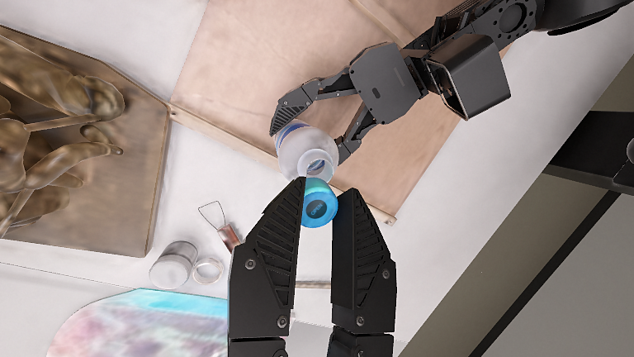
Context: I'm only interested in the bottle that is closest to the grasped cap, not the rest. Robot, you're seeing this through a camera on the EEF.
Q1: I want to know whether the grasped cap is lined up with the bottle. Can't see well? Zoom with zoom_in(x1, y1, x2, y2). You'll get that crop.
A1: zoom_in(240, 150, 340, 250)
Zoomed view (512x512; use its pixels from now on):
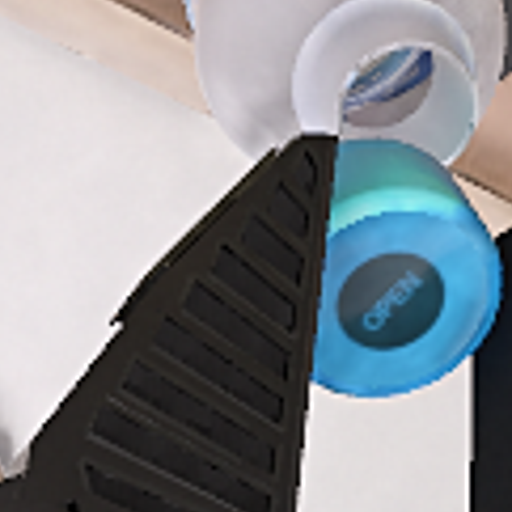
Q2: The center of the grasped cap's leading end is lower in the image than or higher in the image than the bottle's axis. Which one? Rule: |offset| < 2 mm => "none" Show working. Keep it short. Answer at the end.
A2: Leading end at [361, 239], bottle at [407, 111]
Gap along the axis ≈ 30.2 mm
Pushed straight on, it lands at [325, 165]
Its miss has a component of 47.8 px toward the bottom of the picture
Scale that way ≈ 5.76 px/mm
Offset = 47.8 / 5.76 = 8.3 mm
=> lower
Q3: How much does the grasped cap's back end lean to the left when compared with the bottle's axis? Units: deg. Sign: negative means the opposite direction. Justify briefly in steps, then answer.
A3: Leading end at [361, 239]
10 mm back along its center line: [378, 274]
If it were straight, that would be at [376, 270]
The difference has a component of 2.0 px to the right
At about 7.55 px/mm, that's 2.0 / 7.55 = 0.3 mm
Its back end leans asin(0.3 / 10) = 2° that way, so its leading end points to the left
=> -2
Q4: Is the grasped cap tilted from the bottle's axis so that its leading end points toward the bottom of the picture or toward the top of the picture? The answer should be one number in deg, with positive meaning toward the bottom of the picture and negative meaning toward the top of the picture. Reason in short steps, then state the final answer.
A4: Leading end at [361, 239]
10 mm back along its center line: [378, 274]
If it were straight, that would be at [376, 270]
The difference has a component of 4.3 px toward the bottom of the picture
At about 6.94 px/mm, that's 4.3 / 6.94 = 0.6 mm
Its back end leans asin(0.6 / 10) = 3° that way, so its leading end points toward the top of the picture
=> -3
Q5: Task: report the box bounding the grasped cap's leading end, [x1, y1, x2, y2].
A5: [250, 136, 467, 335]
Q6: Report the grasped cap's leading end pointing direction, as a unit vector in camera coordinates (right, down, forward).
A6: [-0.25, -0.38, 0.89]
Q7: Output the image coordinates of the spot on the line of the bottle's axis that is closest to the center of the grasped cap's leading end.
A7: [457, 175]
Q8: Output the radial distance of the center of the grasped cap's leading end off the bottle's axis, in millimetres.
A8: 16.0
